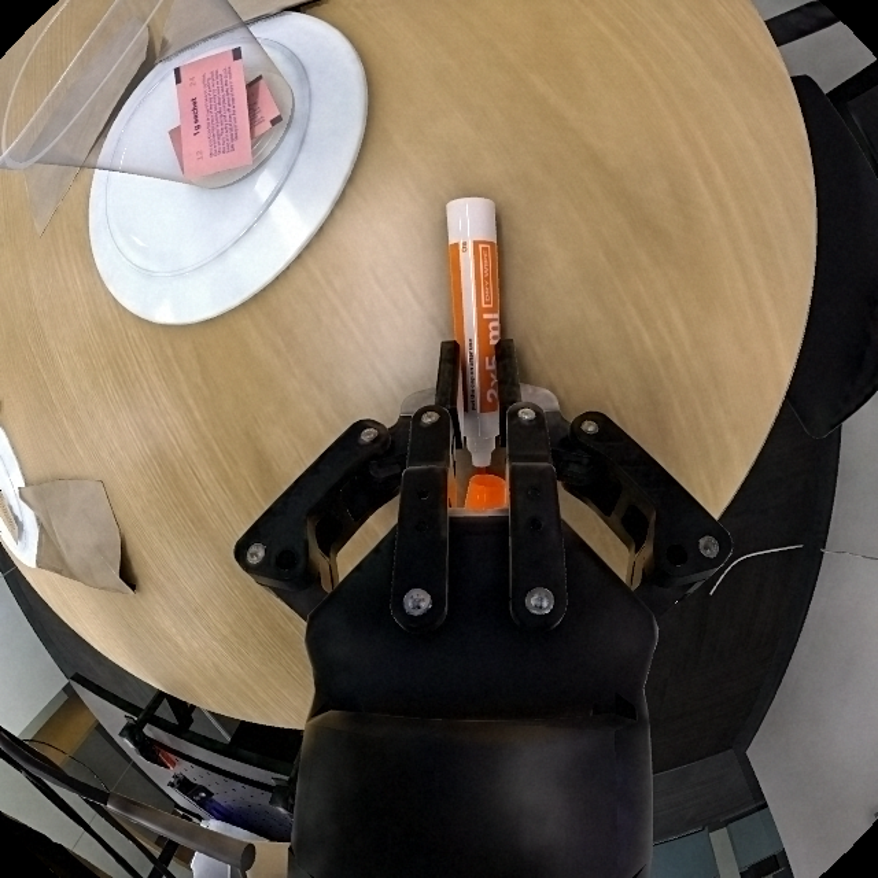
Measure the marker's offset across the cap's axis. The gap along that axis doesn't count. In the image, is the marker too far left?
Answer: Yes
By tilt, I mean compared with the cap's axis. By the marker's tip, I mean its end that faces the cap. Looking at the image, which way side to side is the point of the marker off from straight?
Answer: Right
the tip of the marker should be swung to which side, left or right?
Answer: left
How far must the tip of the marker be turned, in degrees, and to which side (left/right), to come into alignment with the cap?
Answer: 6 degrees, left
